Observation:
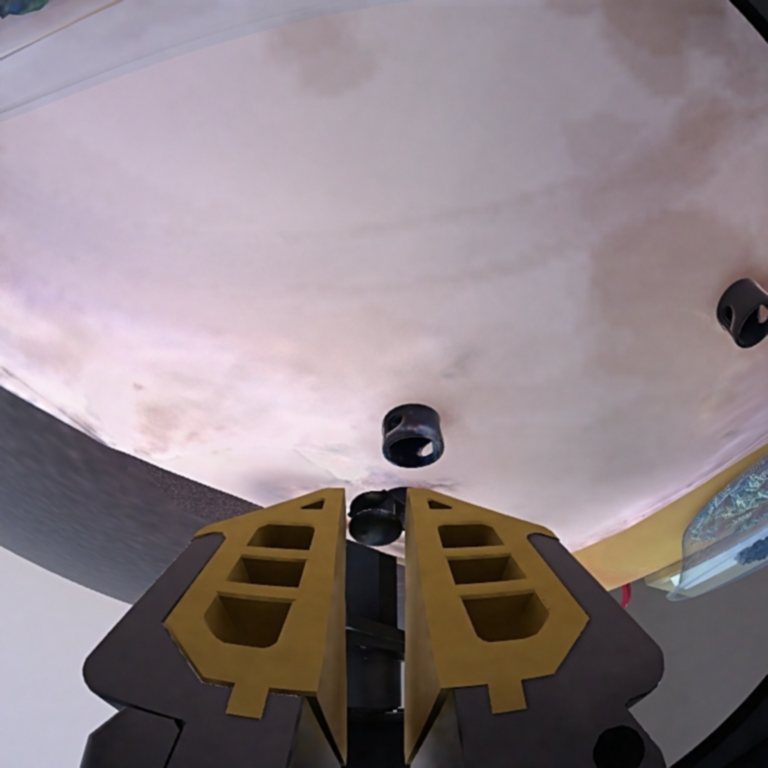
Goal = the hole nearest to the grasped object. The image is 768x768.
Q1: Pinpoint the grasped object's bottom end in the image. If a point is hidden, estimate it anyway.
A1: [375, 508]

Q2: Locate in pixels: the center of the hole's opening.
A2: [413, 452]

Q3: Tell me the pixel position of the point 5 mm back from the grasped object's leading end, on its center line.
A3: [375, 523]

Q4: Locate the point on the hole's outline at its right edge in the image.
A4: [439, 451]

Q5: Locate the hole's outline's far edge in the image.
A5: [412, 466]

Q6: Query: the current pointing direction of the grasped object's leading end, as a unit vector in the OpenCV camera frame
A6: [-0.01, -0.49, 0.87]

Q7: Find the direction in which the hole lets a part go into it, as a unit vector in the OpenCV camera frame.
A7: [0.00, -0.71, 0.70]

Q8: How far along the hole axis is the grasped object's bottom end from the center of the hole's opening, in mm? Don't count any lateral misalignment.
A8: 12.9 mm

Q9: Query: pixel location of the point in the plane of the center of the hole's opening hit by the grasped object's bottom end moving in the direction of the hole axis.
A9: [376, 466]

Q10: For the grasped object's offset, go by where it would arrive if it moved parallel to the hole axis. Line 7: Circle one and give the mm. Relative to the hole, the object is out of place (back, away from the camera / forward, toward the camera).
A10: Back, away from the camera, 6.2 mm

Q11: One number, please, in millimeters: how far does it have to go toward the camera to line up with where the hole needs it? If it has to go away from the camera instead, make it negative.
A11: +6.2 mm

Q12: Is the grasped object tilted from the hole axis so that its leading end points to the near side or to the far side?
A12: far side

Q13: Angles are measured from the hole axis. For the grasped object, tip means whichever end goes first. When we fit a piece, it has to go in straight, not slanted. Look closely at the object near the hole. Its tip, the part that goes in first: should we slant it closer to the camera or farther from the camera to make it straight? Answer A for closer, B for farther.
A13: A
